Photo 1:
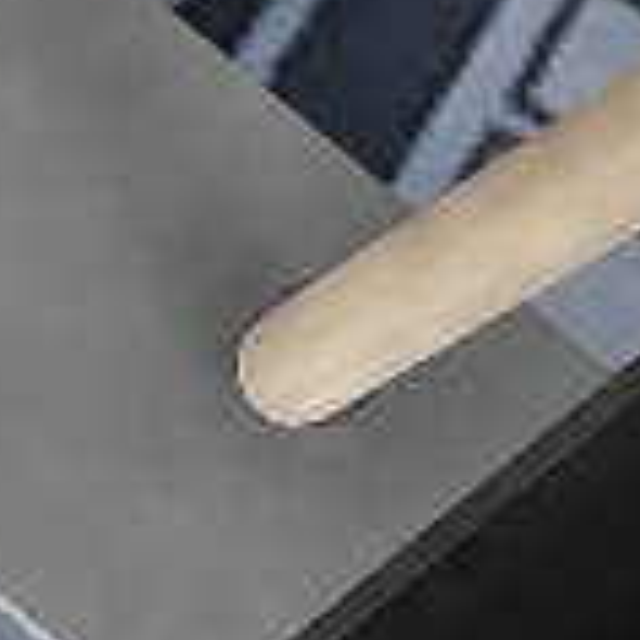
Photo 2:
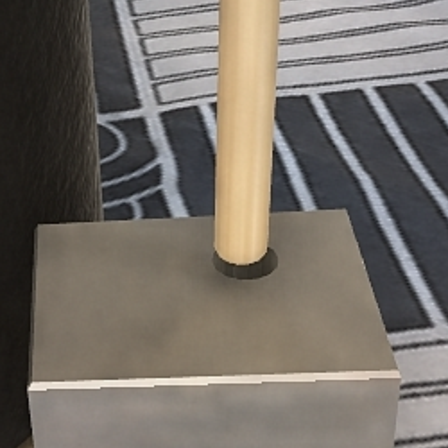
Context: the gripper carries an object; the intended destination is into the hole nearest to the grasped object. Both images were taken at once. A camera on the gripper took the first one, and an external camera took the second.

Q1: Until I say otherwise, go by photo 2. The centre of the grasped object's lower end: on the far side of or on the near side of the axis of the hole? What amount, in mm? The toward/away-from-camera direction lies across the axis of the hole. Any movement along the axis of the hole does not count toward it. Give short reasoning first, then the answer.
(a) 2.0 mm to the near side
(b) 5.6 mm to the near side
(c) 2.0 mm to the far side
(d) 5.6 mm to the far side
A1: Photo 2: leading end at (240, 251), hole at (244, 259)
Photo 1: leading end at (290, 369), hole at (314, 353)
Let g be the gap along the axis, d the offset away from photo 2's camera, and s the offset to the right in photo 2
s ≈ -0.4 mm
In photo 2 it looks 0.8 mm out along the axis: 0.8 g + 0.6 d = 0.8
In photo 1 it looks -1.2 mm out along the axis: 0.3 g + 0.94 d + 0.15 s = -1.2
Solving: g = 2.5 mm, d = -2.0 mm
Answer: a

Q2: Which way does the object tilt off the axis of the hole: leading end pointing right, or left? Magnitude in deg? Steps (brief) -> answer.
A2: Leading end at (240, 251)
20 mm back along its center line: (247, 68)
If it were straight, that would be at (243, 64)
The difference has a component of 4.4 px right
At about 11.97 px/mm, that's 4.4 / 11.97 = 0.4 mm
Its back end leans asin(0.4 / 20) = 1° that way, so its leading end points left
Answer: left, 1°

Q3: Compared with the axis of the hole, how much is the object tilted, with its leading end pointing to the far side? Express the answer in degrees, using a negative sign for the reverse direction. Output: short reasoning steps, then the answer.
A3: Leading end at (240, 251)
20 mm back along its center line: (247, 68)
If it were straight, that would be at (243, 64)
The difference has a component of 3.1 px to the near side
At about 5.49 px/mm, that's 3.1 / 5.49 = 0.6 mm
Its back end leans asin(0.6 / 20) = 2° that way, so its leading end points to the far side
Answer: 2

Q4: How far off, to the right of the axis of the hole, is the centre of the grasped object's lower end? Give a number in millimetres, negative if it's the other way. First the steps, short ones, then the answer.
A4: Leading end at (240, 251), hole at (244, 259)
Gap along the axis ≈ 2.4 mm
Pushed straight in, it lands at (240, 272)
Its miss has a component of 4.4 px left
Scale that way ≈ 10.61 px/mm
Offset = 4.4 / 10.61 = 0.4 mm
Answer: -0.4
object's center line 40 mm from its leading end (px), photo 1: (543, 209)
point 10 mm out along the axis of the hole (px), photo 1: (372, 309)
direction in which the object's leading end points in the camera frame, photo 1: [-0.24, 0.33, 0.91]
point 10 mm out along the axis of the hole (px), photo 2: (246, 173)
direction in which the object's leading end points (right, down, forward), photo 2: [0.11, 0.81, 0.58]
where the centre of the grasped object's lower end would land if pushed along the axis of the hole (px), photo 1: (276, 379)

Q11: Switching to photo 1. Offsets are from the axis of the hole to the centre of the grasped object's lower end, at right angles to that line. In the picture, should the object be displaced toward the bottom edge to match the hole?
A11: No
